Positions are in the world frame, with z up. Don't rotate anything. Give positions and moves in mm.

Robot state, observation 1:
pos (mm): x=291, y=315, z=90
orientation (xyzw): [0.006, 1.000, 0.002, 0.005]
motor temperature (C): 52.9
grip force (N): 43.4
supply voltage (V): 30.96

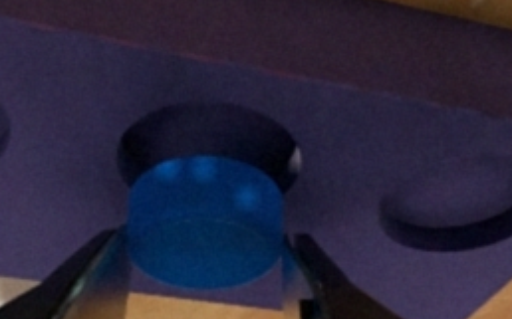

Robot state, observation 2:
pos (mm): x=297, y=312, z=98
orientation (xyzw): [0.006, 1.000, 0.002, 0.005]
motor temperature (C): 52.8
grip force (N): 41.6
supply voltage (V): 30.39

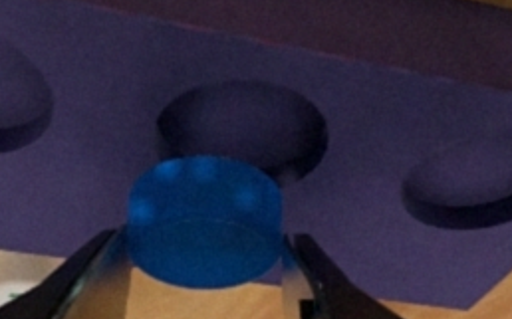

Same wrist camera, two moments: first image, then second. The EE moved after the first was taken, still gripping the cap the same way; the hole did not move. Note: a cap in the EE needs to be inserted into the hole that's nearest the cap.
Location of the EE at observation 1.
x=291, y=315, z=90
